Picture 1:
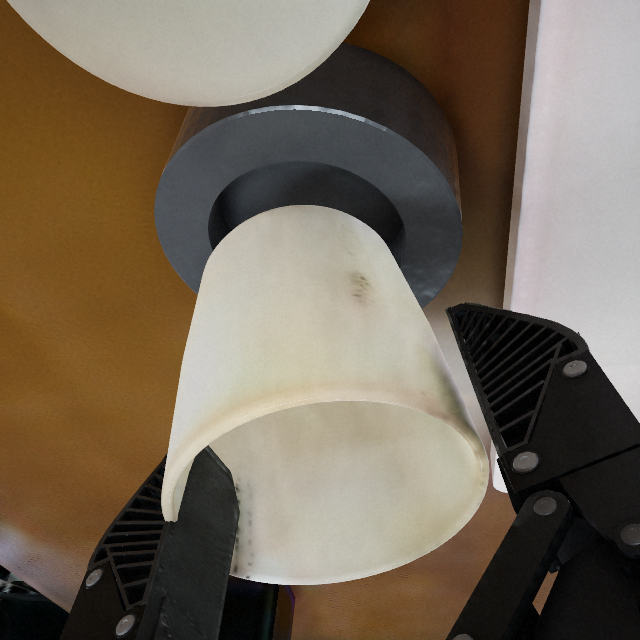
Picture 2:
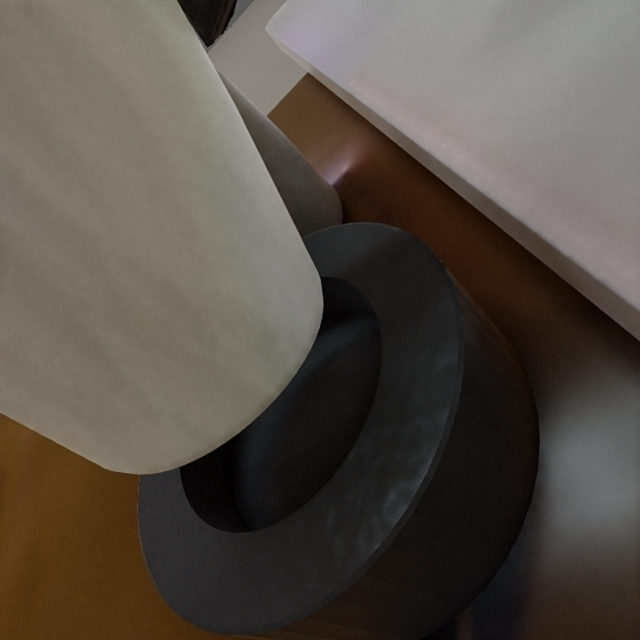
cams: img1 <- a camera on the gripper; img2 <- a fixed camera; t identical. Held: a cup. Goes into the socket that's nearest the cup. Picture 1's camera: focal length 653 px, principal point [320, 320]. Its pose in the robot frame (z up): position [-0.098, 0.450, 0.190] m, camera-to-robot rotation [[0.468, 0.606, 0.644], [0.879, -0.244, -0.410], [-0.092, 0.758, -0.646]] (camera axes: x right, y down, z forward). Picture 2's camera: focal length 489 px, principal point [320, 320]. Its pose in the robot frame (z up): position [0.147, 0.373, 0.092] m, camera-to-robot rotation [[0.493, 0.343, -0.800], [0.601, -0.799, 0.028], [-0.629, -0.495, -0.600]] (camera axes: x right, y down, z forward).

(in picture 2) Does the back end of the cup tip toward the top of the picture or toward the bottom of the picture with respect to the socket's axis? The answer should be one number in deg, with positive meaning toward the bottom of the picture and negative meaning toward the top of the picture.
-14

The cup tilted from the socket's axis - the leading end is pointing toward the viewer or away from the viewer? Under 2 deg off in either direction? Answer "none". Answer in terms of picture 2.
none
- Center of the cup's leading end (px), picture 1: [299, 282]
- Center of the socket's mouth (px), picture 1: [306, 243]
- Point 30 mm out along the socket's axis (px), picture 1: [297, 303]
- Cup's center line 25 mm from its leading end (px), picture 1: [305, 329]
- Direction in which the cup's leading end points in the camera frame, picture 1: [-0.10, -0.65, 0.75]
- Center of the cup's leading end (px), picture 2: [212, 358]
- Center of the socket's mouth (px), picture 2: [268, 389]
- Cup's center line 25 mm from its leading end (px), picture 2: [144, 286]
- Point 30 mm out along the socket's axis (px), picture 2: [181, 337]
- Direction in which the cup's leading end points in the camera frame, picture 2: [0.48, 0.69, 0.54]
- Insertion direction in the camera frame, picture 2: [0.63, 0.49, 0.60]
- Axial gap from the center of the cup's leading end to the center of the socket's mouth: 20 mm
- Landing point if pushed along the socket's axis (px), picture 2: [267, 391]
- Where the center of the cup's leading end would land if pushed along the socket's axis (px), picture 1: [305, 244]
